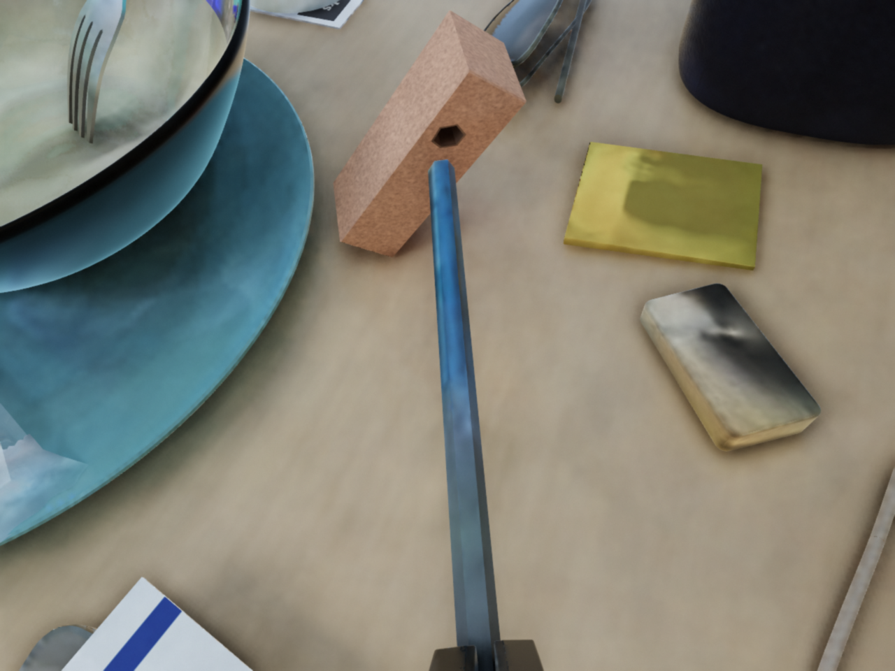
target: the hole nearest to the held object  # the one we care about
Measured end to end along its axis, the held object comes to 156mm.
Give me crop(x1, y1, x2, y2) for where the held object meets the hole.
crop(360, 40, 540, 220)
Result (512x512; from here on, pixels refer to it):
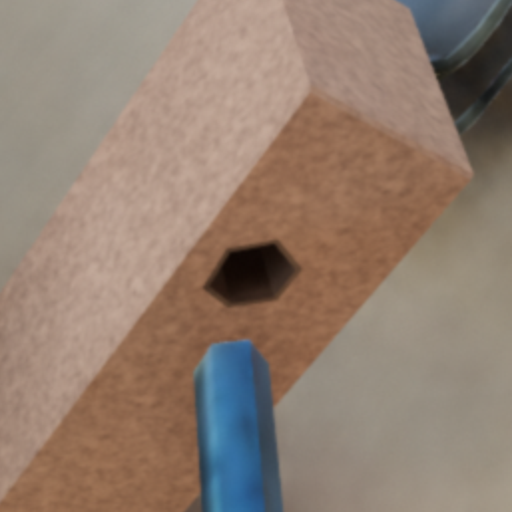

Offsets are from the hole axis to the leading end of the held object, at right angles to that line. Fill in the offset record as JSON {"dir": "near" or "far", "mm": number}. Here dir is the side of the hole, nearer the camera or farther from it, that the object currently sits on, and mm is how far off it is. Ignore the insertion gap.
{"dir": "near", "mm": 8.1}

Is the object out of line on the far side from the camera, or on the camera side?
On the camera side, 8.1 mm.

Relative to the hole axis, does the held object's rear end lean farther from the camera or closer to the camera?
Closer

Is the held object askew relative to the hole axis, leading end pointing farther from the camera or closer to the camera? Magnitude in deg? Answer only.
4° farther

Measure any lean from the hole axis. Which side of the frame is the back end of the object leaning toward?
Left

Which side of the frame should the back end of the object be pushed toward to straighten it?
Right

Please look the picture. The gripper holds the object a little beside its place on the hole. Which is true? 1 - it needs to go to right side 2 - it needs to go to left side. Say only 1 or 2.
1

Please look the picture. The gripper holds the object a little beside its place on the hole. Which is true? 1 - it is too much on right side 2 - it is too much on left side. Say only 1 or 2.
2
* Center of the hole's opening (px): (252, 274)
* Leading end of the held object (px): (231, 361)
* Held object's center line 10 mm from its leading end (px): (236, 429)
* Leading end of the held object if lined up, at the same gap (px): (288, 404)
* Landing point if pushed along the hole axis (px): (197, 228)
